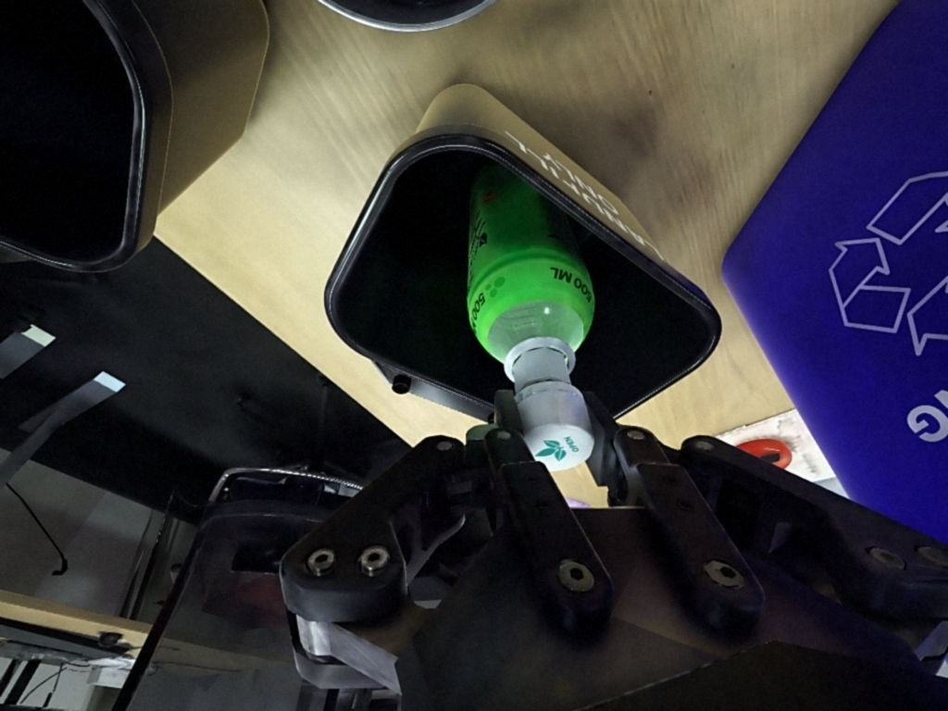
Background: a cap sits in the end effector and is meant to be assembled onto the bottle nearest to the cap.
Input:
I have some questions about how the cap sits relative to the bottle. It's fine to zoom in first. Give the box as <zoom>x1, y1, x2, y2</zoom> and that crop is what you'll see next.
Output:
<zoom>480, 330, 610, 460</zoom>
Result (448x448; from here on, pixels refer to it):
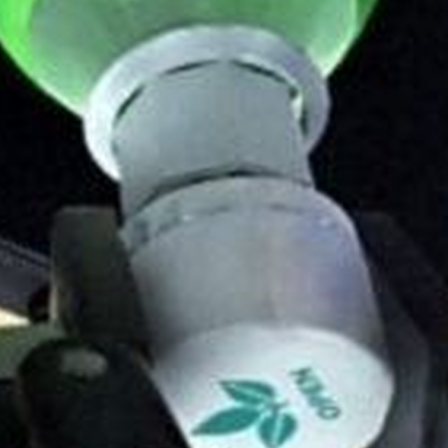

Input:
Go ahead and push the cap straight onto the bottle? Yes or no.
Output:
No. Move the cap 3 mm away from the camera. Then push it straight on.
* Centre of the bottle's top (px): (224,229)
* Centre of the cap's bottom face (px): (229,263)
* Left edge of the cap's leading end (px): (103,283)
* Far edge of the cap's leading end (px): (242,340)
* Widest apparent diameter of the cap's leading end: 256 px
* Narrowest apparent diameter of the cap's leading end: 164 px
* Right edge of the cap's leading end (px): (358,244)
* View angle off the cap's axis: 50°
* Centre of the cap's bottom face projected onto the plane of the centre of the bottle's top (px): (221,213)
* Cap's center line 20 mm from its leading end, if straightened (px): (253,411)
